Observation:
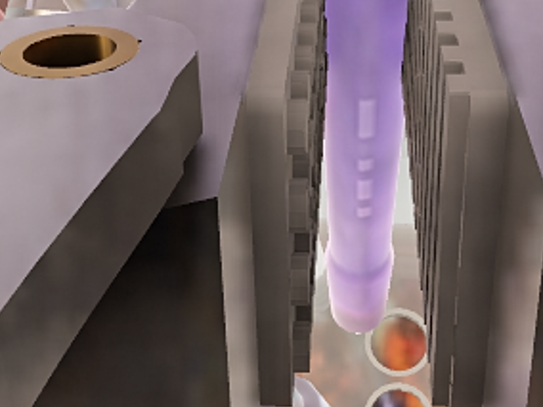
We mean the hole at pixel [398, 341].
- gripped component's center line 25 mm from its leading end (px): (358, 291)
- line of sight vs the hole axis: 10°

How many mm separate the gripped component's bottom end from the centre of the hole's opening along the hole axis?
Can't tell exactly from nearly end-on: roughly 0 to 4 mm. A side view would settle it.
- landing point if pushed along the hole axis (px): (357, 331)

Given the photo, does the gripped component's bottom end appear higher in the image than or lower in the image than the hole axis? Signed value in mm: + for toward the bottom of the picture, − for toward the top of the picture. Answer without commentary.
-2

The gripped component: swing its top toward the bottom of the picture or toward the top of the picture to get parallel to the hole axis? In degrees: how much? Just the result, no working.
6° down

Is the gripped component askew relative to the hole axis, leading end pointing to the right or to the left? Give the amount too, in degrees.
1° left

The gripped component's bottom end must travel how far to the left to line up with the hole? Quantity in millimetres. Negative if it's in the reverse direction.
-8

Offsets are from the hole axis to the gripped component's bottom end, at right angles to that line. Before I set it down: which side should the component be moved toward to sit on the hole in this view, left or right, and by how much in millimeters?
Right, 8 millimeters
